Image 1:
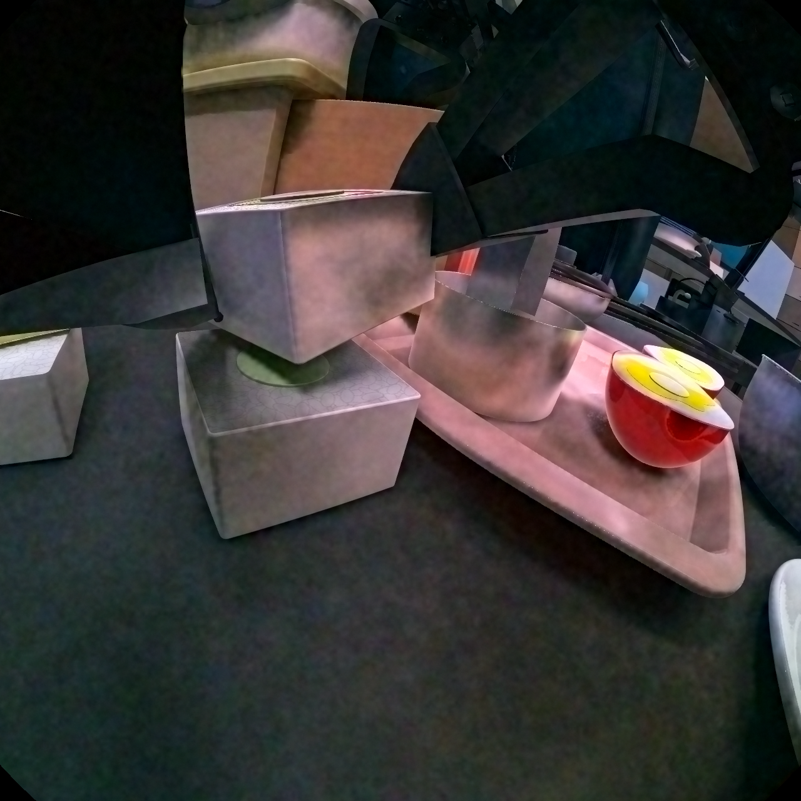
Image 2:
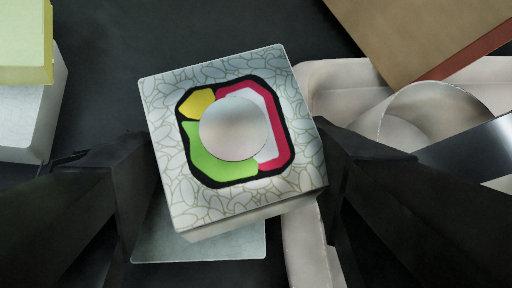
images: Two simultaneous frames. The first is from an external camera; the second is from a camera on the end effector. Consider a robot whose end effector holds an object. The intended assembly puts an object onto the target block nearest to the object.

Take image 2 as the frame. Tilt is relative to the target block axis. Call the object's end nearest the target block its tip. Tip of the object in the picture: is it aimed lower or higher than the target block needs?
lower

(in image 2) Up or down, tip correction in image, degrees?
Up 3°

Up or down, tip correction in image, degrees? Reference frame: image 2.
Up 3°

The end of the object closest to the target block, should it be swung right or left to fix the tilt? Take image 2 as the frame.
It should be swung left.

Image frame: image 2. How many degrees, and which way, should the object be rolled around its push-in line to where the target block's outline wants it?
15° clockwise.

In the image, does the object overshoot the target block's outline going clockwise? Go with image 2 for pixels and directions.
No.

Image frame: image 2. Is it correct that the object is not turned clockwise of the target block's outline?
Yes

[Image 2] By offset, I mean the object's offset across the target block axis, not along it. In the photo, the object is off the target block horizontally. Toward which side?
The right side

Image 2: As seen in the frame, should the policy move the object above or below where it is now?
Below

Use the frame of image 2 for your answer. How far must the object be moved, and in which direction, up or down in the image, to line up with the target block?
9.5 mm down

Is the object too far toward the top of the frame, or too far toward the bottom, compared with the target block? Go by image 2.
Too far toward the top

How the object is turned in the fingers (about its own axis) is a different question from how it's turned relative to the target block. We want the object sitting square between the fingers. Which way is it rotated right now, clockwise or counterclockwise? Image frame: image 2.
Right now it's rotated counterclockwise, by 16°.

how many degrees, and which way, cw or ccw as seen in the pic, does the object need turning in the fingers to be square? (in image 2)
16° cw

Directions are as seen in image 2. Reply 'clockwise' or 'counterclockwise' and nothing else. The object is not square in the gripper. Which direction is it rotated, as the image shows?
counterclockwise
